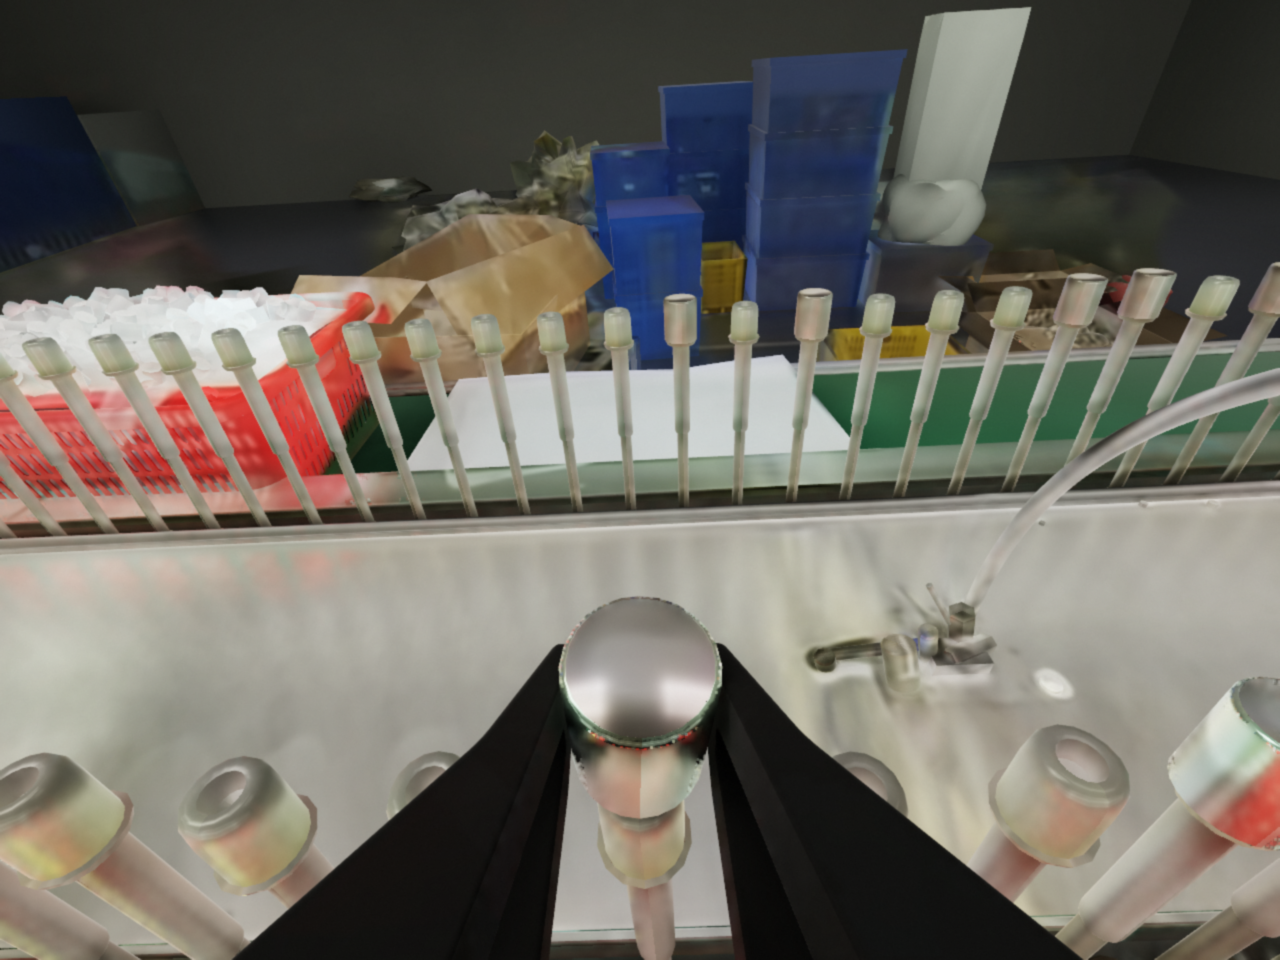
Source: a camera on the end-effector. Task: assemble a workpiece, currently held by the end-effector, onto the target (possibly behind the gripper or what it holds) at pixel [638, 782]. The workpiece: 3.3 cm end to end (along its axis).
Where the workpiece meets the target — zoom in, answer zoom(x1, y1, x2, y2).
zoom(380, 490, 850, 960)
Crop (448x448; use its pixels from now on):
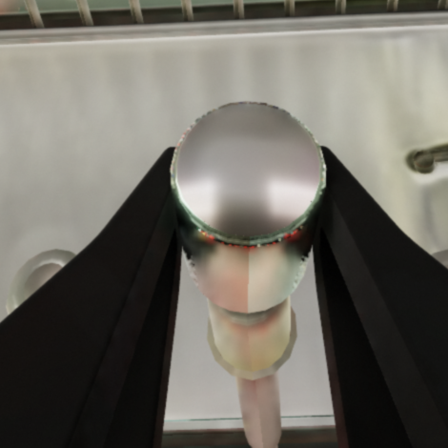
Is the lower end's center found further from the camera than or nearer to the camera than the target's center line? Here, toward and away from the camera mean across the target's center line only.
nearer
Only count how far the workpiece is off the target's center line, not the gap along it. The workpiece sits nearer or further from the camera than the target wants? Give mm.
Nearer, 6.0 mm.
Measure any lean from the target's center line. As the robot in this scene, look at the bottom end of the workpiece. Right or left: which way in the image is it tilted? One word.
left
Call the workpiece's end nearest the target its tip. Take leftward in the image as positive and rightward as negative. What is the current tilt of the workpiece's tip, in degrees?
3°
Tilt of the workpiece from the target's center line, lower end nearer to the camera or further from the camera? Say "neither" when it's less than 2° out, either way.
further
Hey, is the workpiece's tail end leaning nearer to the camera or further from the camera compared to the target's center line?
nearer
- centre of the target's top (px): [246, 278]
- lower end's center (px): [246, 242]
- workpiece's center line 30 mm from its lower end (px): [248, 170]
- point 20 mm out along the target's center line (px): [241, 234]
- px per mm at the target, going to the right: 4.1
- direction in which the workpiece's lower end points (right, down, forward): [-0.01, 0.72, 0.69]
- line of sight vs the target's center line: 26°
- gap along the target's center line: 27.4 mm
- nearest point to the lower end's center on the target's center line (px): [239, 215]
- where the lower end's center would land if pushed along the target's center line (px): [252, 303]
